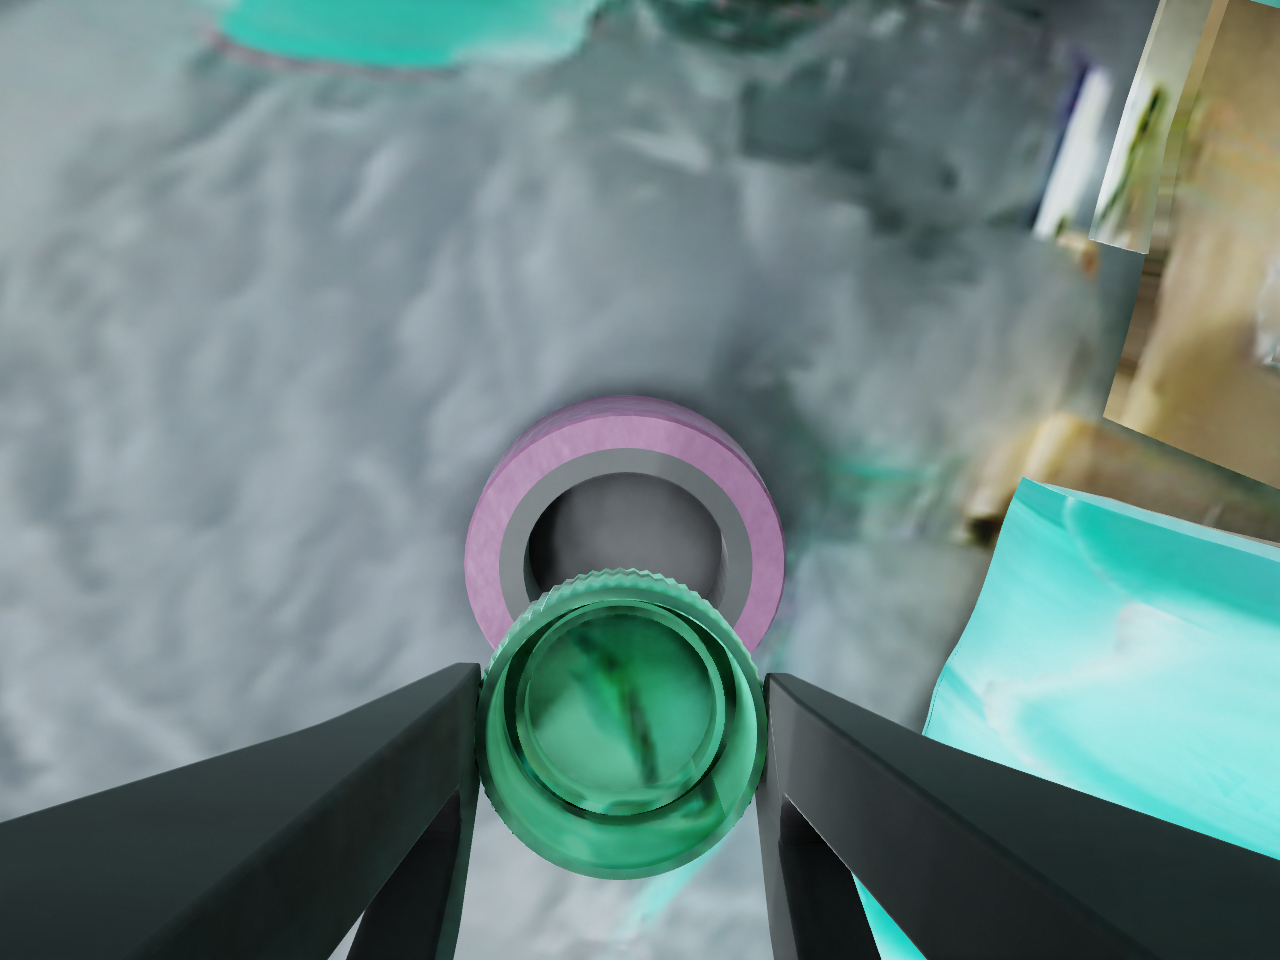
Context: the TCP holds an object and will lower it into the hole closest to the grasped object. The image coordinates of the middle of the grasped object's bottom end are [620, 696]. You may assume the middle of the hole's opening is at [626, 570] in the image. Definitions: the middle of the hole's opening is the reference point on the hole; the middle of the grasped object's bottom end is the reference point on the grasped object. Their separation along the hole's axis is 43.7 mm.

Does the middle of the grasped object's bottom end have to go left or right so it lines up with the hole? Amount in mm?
right, 1.2 mm
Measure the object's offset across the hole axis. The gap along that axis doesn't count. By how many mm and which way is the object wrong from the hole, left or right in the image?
1.2 mm left
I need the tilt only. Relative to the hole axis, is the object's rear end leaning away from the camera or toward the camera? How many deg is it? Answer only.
toward, 16°
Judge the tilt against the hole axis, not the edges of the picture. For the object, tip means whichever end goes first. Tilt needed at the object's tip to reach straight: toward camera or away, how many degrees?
Toward, 16°
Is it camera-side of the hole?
Yes.
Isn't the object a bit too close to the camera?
Yes
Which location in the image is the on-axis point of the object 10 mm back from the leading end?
[621, 717]
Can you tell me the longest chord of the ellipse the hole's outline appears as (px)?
205 px
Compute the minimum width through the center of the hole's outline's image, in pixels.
190 px
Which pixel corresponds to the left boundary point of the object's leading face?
[489, 699]
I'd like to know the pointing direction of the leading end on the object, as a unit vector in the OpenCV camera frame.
[-0.03, -0.01, 1.00]
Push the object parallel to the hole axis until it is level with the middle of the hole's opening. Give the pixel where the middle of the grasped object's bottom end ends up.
[618, 563]
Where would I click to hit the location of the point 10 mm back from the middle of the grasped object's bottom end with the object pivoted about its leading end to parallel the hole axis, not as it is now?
[620, 741]
